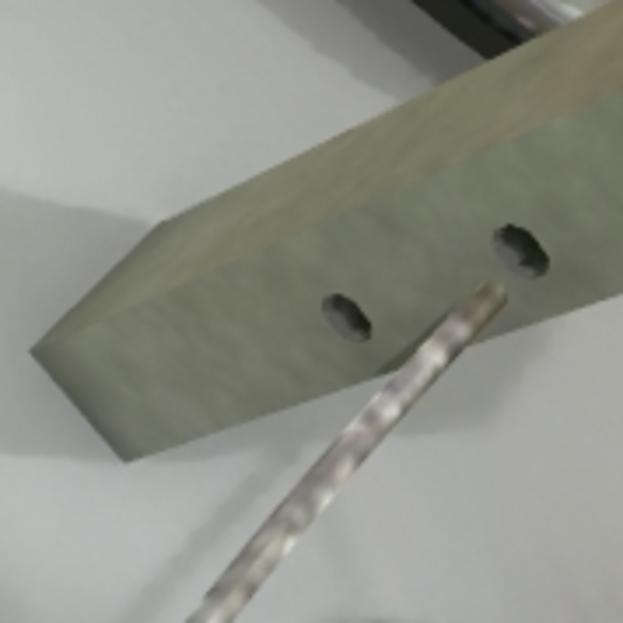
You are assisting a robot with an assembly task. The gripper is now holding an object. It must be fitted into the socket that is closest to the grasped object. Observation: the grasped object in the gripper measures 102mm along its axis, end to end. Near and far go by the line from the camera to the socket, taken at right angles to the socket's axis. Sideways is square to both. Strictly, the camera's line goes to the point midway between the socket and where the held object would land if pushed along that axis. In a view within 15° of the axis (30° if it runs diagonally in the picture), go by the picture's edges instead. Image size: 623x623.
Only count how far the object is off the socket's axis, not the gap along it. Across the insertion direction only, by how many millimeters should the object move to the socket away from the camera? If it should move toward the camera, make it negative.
-2.7 mm

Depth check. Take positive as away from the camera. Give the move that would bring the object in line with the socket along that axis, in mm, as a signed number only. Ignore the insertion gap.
-2.7
